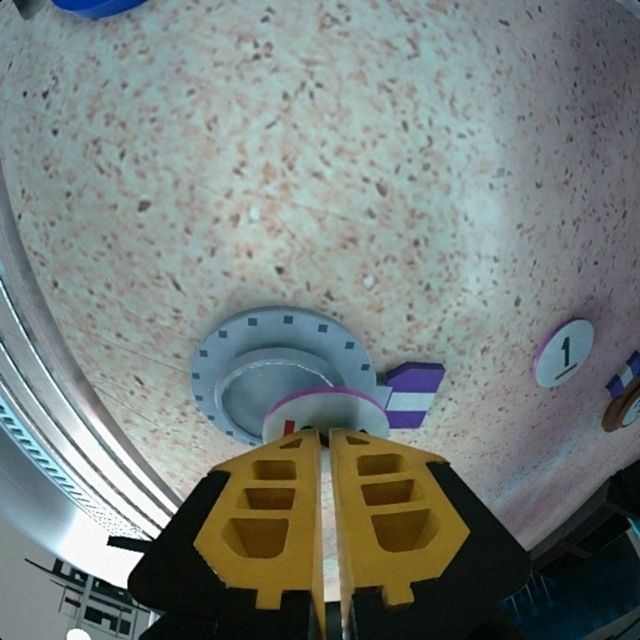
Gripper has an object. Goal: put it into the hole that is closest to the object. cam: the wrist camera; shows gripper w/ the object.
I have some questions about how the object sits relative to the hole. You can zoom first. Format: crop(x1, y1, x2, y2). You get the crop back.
crop(150, 210, 530, 590)
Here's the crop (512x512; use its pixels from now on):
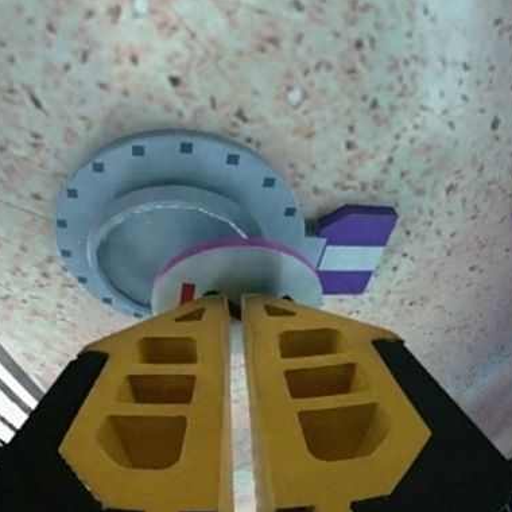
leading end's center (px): x=236, y=298
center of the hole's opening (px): x=176, y=269
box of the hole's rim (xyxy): [98, 208, 255, 317]
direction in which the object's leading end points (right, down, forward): [-0.04, -0.49, 0.87]
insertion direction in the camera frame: [-0.05, -0.49, 0.87]
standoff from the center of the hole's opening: 13.1 mm
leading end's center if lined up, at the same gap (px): x=174, y=307
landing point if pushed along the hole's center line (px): x=233, y=260

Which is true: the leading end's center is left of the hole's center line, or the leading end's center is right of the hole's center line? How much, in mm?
15.2 mm right

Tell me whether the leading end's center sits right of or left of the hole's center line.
right

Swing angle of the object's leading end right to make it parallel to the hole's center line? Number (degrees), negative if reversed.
-1

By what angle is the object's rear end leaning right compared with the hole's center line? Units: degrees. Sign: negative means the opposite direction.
-1

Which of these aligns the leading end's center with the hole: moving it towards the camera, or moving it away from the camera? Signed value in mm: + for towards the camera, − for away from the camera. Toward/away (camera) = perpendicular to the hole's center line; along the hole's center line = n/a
-3.5

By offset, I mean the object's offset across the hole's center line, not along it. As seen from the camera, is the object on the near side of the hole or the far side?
near
